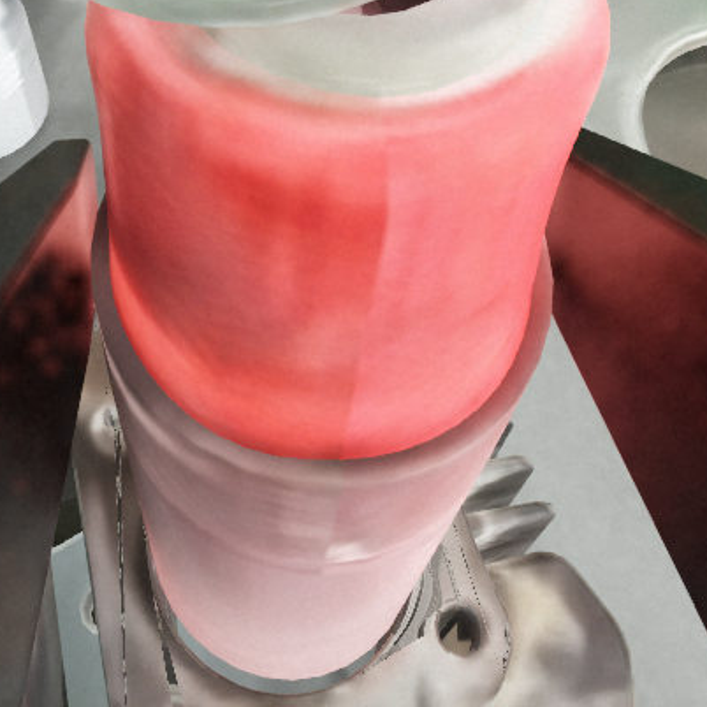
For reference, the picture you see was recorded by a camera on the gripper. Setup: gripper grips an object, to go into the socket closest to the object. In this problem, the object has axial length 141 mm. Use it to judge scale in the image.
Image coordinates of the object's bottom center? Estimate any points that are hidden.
(282, 523)

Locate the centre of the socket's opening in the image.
(280, 537)

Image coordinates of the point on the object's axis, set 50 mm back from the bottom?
(296, 415)

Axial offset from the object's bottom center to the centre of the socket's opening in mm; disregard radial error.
Hard to tell from nearly end-on: about 7 to 28 mm. A side view would help.

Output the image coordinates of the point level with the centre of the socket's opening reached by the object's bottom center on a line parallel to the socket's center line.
(281, 537)

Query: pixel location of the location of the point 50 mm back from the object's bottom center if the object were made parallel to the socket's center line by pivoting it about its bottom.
(286, 427)

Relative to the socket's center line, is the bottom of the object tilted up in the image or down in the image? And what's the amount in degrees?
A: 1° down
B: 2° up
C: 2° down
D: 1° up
C

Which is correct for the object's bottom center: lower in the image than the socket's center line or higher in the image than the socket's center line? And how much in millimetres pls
0.0 mm

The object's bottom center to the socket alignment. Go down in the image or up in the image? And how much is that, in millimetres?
0.0 mm

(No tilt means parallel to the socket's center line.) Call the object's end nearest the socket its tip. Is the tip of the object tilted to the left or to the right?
The tip is tilted to the left.

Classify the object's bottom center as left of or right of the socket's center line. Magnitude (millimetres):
right, 0.2 mm

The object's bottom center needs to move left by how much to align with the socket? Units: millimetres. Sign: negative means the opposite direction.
0.2
